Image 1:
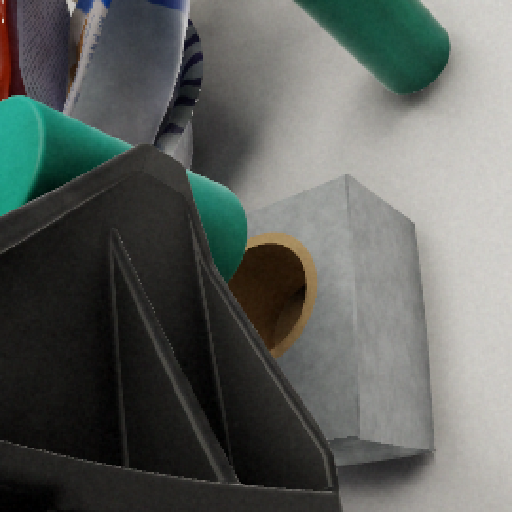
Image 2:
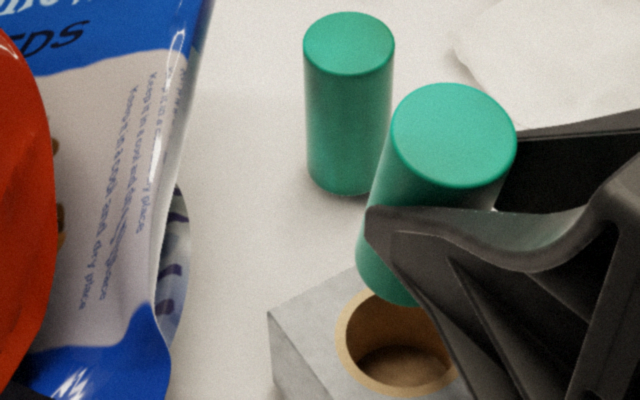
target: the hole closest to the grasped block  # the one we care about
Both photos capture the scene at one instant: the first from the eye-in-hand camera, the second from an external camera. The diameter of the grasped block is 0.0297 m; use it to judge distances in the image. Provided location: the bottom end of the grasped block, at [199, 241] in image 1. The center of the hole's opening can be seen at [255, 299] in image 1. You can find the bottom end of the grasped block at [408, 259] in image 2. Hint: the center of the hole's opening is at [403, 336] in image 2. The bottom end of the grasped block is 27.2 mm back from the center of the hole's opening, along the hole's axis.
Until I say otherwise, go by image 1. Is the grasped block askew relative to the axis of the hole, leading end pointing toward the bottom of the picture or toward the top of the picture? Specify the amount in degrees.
up, 7°

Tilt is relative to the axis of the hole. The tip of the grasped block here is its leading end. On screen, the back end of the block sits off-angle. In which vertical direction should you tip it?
Up

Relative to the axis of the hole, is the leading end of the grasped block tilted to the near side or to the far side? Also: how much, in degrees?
far side, 8°
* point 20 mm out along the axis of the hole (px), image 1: [204, 276]
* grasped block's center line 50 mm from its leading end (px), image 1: [33, 183]
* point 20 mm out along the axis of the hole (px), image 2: [406, 296]
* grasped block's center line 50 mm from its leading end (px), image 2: [445, 156]
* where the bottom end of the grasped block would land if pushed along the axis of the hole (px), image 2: [404, 315]
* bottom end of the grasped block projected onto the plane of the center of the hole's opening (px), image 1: [268, 276]

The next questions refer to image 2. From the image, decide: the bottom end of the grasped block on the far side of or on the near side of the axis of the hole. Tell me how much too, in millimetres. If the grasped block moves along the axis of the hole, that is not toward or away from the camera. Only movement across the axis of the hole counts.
far side, 7.2 mm
